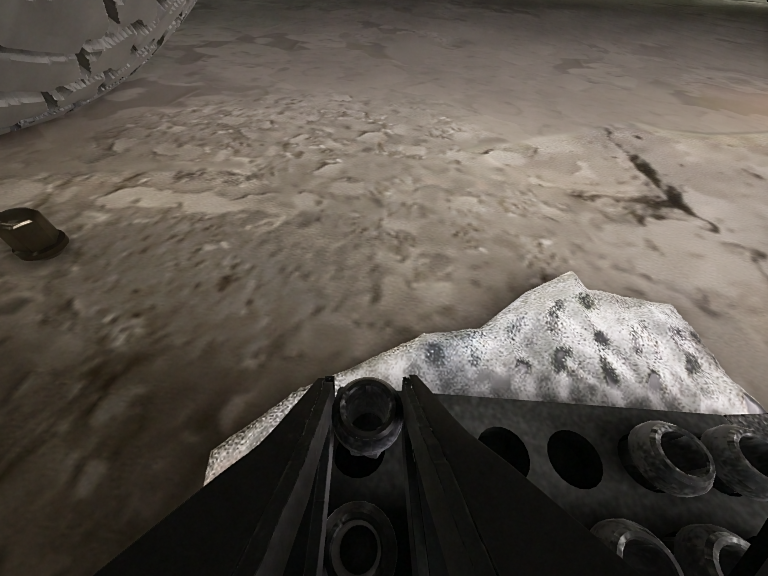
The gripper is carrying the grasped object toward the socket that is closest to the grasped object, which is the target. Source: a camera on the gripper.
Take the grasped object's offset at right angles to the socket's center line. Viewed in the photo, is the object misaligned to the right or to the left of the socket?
Right
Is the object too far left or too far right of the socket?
right
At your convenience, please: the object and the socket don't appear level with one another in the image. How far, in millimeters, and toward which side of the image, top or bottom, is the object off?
Toward the top, 4 mm
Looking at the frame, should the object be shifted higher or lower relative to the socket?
Lower
